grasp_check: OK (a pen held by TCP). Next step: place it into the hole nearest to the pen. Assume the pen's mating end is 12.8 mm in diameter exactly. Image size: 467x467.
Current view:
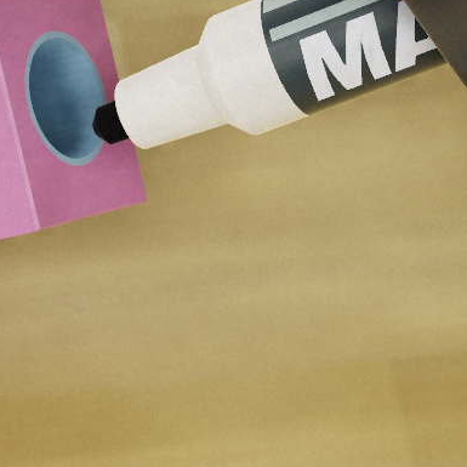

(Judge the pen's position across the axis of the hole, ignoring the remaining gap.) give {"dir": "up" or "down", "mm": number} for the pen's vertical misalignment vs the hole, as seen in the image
{"dir": "down", "mm": 5.4}
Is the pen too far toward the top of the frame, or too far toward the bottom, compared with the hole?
Too far toward the bottom
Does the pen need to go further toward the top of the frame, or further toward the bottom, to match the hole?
Further toward the top
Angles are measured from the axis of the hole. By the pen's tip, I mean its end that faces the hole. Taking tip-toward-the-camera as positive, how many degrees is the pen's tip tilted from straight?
13 degrees
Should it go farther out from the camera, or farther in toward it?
Farther out from the camera, 1.5 mm.
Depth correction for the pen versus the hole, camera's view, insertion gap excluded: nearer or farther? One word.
farther
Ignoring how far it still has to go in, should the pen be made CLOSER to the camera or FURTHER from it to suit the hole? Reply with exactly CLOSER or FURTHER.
FURTHER
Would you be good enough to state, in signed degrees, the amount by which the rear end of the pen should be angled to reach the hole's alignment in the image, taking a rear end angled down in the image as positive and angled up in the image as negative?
+7°
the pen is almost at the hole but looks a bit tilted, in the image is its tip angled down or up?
its tip is angled down.
